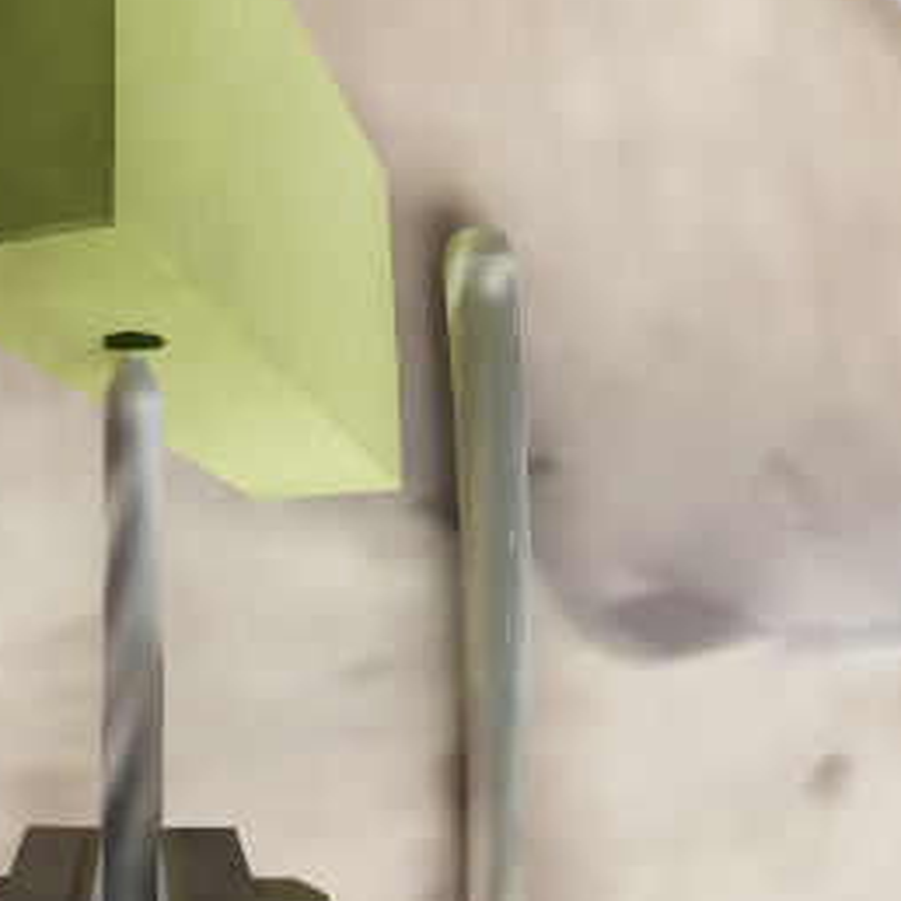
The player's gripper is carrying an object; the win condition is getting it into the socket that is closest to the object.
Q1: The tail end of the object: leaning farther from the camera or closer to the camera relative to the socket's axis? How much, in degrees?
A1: Farther, 13.0°
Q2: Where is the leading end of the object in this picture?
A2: (133,357)
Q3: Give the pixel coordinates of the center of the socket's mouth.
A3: (131,342)
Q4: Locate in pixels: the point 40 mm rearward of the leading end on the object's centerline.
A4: (131,822)
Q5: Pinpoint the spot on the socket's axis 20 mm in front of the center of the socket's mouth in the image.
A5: (130,577)
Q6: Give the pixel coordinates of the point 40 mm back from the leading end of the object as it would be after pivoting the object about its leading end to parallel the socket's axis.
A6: (128,839)
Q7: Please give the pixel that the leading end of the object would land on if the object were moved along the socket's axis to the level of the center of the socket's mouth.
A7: (133,343)
